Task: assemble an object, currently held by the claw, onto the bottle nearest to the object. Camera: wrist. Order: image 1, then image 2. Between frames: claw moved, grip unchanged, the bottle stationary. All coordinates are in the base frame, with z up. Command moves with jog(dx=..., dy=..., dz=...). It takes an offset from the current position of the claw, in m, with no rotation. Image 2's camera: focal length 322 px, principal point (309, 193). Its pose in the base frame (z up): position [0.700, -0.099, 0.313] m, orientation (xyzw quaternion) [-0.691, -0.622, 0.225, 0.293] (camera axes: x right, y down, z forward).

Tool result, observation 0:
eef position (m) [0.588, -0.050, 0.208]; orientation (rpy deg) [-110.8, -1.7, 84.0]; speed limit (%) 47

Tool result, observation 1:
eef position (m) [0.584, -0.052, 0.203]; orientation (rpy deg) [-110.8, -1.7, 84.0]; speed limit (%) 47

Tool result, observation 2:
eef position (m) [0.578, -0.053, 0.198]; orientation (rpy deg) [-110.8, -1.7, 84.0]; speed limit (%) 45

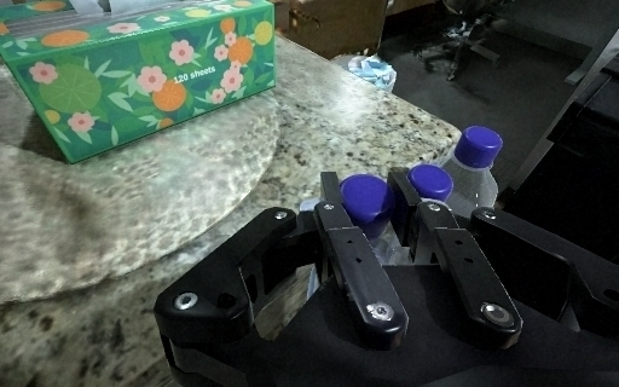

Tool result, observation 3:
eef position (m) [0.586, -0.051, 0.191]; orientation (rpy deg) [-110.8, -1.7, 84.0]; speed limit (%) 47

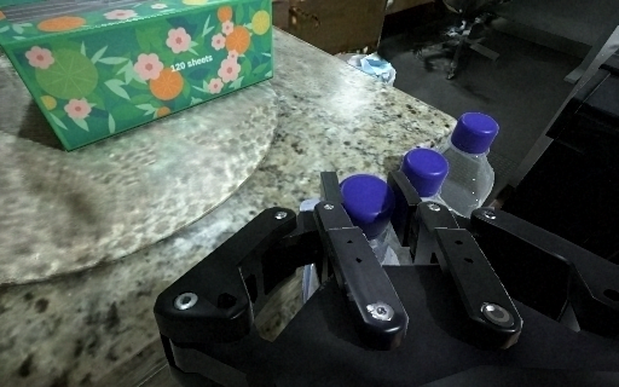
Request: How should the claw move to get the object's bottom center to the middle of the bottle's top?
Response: jog(dx=0.006, dy=0.005, dz=-0.005)
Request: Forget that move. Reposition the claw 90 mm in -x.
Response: jog(dx=-0.090, dy=0.000, dz=0.000)
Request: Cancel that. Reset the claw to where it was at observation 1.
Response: jog(dx=-0.002, dy=-0.001, dz=0.012)
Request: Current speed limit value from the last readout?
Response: 47%
